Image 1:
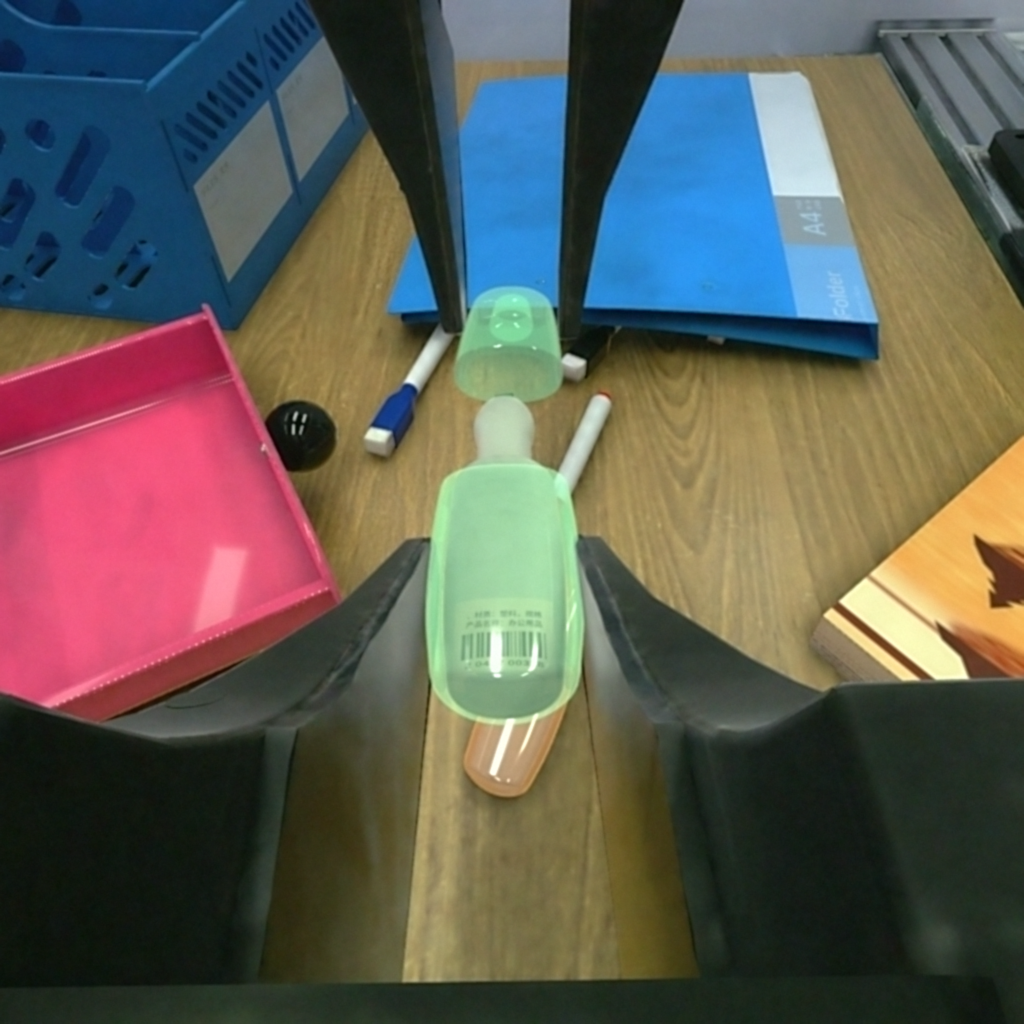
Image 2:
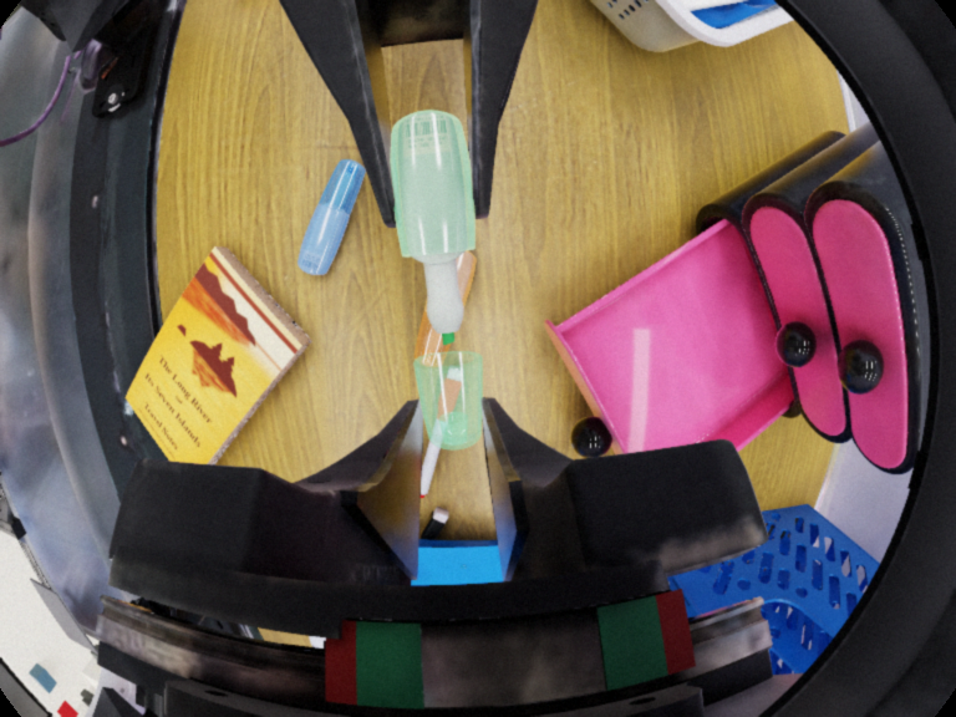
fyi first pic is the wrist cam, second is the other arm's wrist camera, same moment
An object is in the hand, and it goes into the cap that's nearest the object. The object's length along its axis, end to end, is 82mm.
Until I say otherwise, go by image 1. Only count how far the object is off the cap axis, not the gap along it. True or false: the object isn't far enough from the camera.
False

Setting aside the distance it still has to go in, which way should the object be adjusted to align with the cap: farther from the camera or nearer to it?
Nearer

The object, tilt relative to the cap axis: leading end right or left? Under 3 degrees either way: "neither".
neither

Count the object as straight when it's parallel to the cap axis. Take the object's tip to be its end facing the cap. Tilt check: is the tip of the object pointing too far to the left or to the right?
left

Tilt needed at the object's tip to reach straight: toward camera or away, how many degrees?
Away, 3.7°

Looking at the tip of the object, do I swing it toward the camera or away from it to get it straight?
Away
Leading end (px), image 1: [504, 393]
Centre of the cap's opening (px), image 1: [508, 375]
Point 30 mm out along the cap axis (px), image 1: [503, 450]
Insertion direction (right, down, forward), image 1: [0.03, -0.63, 0.77]
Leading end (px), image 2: [449, 344]
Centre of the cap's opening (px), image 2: [447, 359]
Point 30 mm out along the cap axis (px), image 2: [441, 277]
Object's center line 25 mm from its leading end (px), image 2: [441, 276]
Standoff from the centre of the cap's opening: 0.48 cm
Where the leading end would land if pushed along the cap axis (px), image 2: [450, 357]
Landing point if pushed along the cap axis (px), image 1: [505, 382]

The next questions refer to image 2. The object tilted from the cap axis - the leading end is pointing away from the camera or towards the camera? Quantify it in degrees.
4.0 degrees towards
